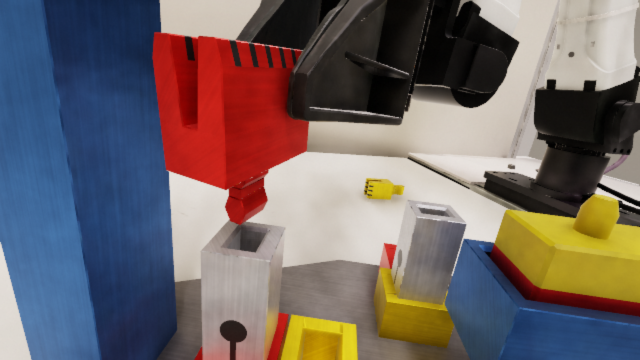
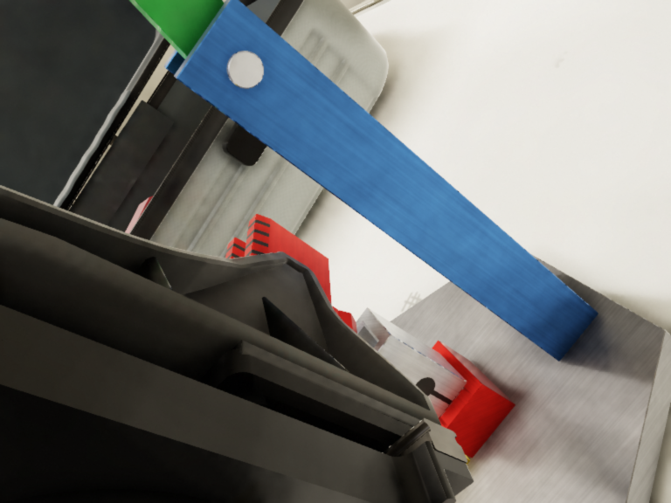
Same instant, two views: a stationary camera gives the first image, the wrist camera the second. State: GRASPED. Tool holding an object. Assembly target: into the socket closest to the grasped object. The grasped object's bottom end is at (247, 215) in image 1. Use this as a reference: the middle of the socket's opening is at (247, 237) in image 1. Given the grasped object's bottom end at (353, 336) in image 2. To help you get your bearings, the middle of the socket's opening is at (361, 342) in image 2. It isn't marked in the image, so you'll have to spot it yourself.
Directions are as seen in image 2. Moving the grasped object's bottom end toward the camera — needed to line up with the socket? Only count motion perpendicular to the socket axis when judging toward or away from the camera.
no
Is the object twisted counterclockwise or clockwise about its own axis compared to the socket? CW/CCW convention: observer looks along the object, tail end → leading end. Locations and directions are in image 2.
clockwise
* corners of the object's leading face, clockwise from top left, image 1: (228, 221), (252, 206), (264, 210), (241, 226)
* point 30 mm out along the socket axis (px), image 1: (250, 147)
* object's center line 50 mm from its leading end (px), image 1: (246, 49)
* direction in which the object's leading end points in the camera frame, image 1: [-0.09, 0.92, 0.39]
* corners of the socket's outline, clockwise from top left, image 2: (362, 322), (377, 341), (359, 363), (345, 343)
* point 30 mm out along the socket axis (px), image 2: (299, 306)
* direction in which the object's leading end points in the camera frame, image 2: [0.75, 0.52, 0.41]
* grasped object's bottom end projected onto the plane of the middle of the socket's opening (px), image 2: (366, 343)
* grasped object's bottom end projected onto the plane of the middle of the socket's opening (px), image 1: (246, 232)
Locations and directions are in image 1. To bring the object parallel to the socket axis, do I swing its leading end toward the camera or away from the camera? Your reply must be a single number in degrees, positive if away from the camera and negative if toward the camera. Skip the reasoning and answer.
-5
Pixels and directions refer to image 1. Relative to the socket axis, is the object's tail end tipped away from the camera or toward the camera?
toward
